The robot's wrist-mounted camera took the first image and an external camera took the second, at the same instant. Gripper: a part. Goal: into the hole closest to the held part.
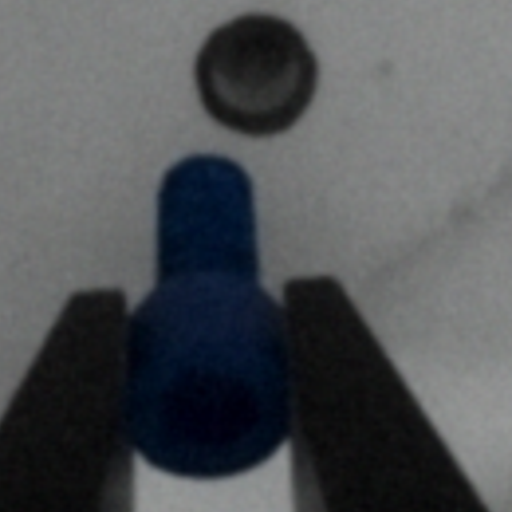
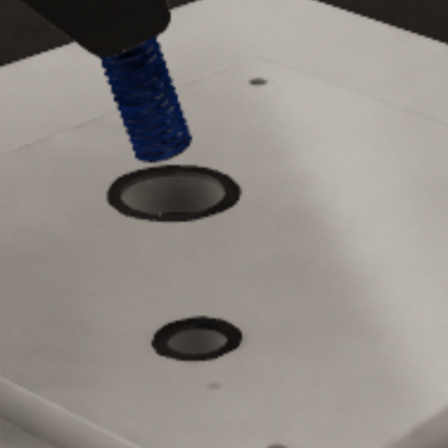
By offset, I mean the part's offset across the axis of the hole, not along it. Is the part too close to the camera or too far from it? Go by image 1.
Too far
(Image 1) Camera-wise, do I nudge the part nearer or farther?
nearer
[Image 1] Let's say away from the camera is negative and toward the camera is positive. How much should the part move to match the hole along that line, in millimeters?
+1.3 mm
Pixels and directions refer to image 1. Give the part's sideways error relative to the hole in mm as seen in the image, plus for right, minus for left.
-6.0 mm
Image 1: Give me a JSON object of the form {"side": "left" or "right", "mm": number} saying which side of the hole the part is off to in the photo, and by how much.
{"side": "left", "mm": 6.0}
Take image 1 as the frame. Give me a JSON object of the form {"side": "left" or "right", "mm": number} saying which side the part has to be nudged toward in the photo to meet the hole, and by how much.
{"side": "right", "mm": 6.0}
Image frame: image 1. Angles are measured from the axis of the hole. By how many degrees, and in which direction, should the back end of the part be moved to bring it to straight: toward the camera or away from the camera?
13°, toward the camera
